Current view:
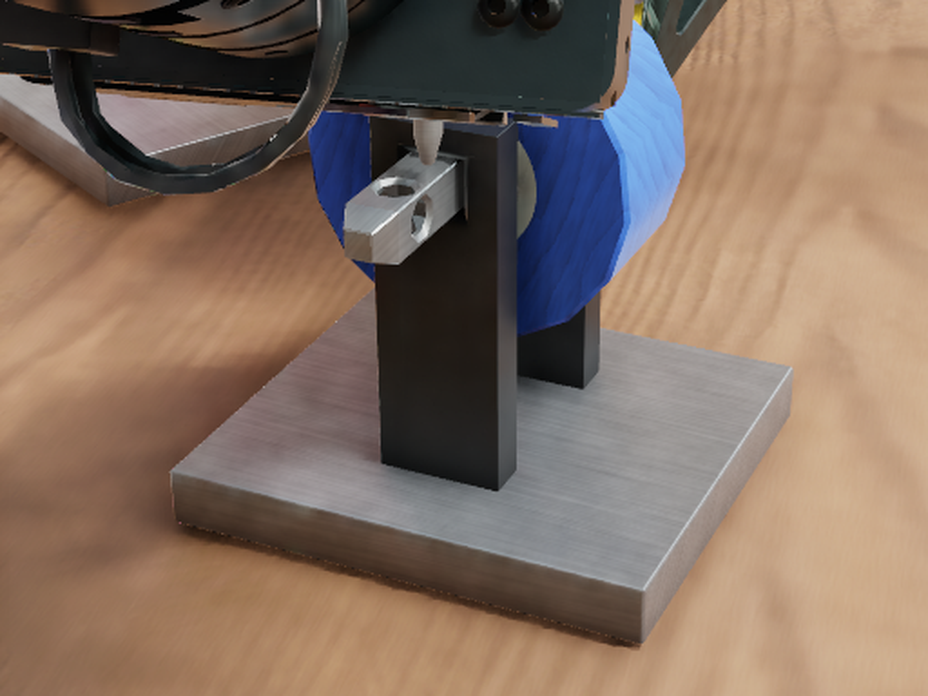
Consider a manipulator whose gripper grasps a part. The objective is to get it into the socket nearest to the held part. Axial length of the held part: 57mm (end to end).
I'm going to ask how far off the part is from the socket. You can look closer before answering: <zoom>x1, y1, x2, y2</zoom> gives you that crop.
<zoom>320, 60, 520, 260</zoom>
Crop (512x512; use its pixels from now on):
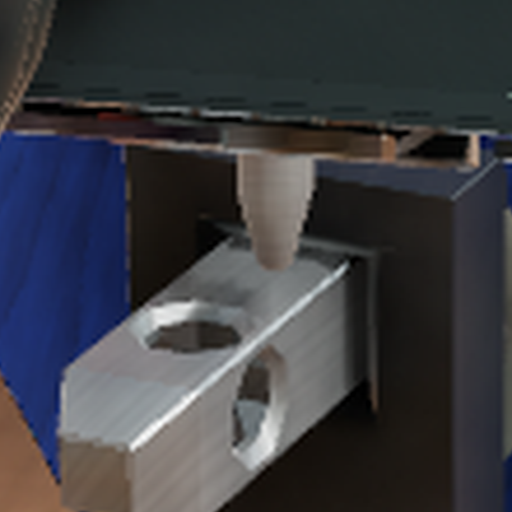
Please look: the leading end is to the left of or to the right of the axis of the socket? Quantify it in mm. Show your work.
Leading end at [274, 267], socket at [193, 327]
Gap along the axis ≈ 3.4 mm
Pushed straight in, it lands at [275, 309]
Its miss has a component of 82.9 px to the right
Scale that way ≈ 13.38 px/mm
Offset = 82.9 / 13.38 = 6.2 mm
Final answer: 6.2 mm right
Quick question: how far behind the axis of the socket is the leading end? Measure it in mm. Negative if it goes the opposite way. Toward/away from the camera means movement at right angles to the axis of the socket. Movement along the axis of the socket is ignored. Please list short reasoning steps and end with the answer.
Leading end at [274, 267], socket at [193, 327]
Gap along the axis ≈ 3.4 mm
Pushed straight in, it lands at [275, 309]
Its miss has a component of 15.7 px away from the viewer
Scale that way ≈ 5.42 px/mm
Offset = 15.7 / 5.42 = 2.9 mm
Final answer: 2.9
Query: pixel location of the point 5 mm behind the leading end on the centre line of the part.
[274, 203]
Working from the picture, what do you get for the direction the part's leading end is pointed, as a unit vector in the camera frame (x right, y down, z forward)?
[-0.01, 0.92, 0.39]
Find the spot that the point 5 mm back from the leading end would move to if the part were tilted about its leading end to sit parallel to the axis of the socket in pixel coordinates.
[273, 205]
